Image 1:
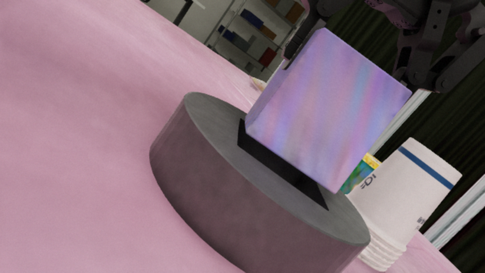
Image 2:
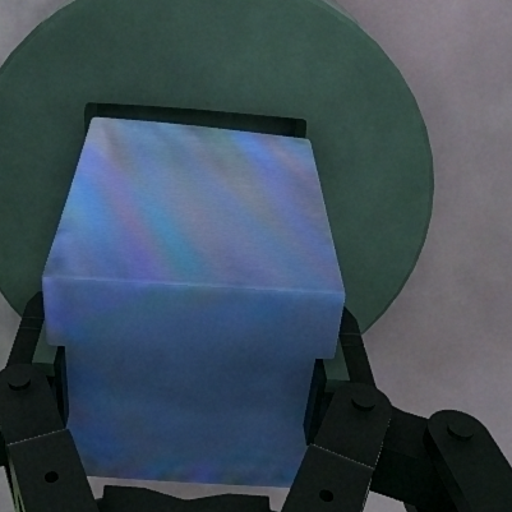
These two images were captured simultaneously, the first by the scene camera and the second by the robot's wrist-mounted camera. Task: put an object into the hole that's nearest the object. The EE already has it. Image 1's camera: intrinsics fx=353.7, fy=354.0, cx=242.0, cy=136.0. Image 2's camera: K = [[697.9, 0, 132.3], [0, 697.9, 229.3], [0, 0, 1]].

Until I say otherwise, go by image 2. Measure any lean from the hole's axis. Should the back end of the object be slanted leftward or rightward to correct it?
It should be slanted leftward.
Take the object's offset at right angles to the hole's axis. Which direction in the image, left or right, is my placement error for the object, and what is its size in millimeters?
Right, 0.8 mm
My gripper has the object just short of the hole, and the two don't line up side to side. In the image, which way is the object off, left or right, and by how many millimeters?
Right, 0.8 mm
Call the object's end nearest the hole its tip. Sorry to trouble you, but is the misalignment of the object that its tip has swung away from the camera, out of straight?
No
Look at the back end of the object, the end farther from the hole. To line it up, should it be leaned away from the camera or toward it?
Toward it
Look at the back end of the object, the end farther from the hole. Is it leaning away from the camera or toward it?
Away
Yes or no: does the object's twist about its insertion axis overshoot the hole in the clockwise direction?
Yes
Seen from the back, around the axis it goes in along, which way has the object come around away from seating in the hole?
Clockwise
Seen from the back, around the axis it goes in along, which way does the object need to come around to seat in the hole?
Counterclockwise
